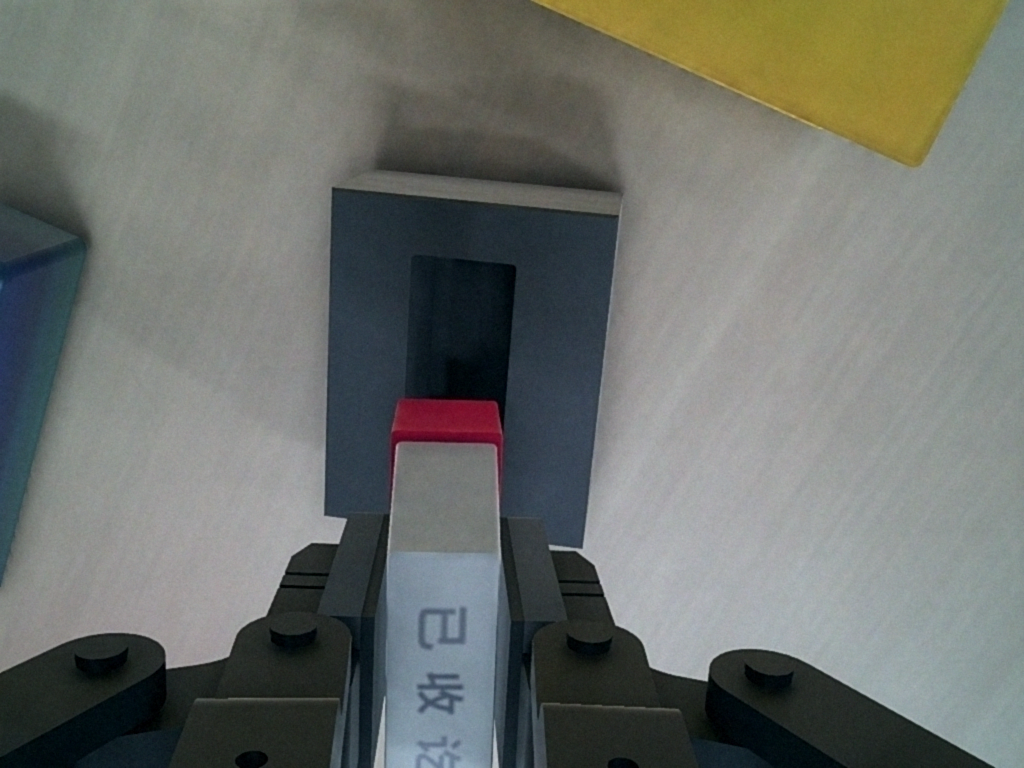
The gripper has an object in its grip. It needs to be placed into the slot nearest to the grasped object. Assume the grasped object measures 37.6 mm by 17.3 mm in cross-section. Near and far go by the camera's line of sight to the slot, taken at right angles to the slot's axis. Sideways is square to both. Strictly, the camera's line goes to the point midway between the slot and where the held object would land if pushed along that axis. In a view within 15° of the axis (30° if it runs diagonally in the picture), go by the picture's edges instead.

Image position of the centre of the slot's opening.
x=457, y=363

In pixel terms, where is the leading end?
x=445, y=501

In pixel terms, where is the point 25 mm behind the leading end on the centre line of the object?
x=443, y=556

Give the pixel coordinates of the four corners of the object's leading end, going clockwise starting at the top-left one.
x=397, y=397, x=497, y=400, x=490, y=599, x=394, y=598

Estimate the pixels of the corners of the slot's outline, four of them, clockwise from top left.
x=411, y=254, x=516, y=264, x=500, y=467, x=401, y=455

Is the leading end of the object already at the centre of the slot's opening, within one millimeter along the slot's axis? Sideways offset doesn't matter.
no

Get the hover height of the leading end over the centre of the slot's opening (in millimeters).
16.7 mm

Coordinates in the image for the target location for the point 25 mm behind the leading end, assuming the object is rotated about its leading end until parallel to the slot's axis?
x=415, y=566

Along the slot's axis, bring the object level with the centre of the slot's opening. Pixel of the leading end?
x=461, y=466

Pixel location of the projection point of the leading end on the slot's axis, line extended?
x=440, y=391

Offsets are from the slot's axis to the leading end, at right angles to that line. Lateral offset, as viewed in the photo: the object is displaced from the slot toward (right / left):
Right

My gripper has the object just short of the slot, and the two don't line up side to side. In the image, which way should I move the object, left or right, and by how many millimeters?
Left, 9.7 mm

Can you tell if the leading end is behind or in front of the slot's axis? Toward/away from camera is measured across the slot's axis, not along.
behind

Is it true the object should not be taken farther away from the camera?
Yes

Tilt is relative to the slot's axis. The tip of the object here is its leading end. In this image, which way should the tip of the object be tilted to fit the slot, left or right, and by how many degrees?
Right, 7.2 degrees

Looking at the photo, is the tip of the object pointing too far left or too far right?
It's pointing too far left.

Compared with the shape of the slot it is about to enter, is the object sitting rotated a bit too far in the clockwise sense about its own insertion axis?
No

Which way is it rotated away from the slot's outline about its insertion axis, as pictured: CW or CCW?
CCW

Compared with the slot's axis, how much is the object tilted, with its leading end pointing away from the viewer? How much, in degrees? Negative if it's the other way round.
8.6
